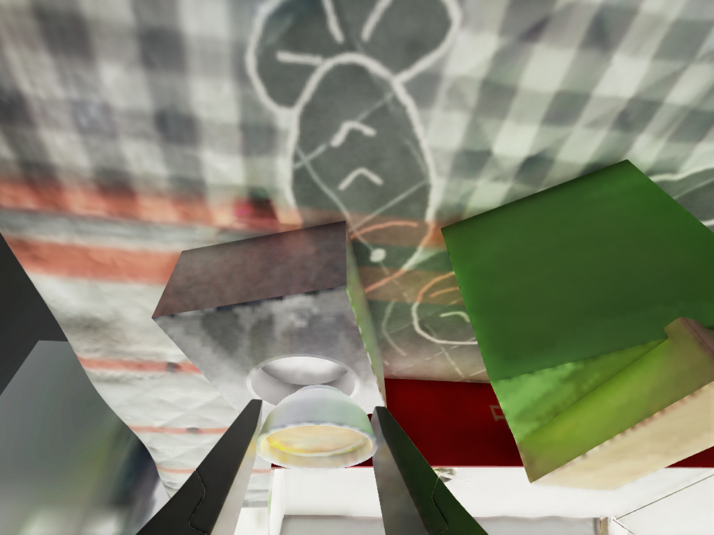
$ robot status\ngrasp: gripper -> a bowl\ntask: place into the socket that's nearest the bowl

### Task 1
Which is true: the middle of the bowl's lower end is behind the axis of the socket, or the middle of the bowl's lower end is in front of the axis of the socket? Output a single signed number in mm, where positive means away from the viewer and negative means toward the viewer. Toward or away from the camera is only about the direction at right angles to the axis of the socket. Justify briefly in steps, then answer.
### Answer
Leading end at (319, 397), socket at (303, 385)
Gap along the axis ≈ 3.3 mm
Pushed straight in, it lands at (319, 388)
Its miss has a component of 2.7 px away from the viewer
Scale that way ≈ 1.36 px/mm
Offset = 2.7 / 1.36 = 2.0 mm
Answer: +2.0
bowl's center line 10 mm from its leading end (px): (318, 423)
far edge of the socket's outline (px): (302, 410)
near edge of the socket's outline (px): (304, 356)
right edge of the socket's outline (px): (354, 387)
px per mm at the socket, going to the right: 2.7
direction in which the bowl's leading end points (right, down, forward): [-0.03, -0.70, 0.72]
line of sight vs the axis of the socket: 60°
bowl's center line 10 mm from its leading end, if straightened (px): (318, 423)
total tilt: 1°
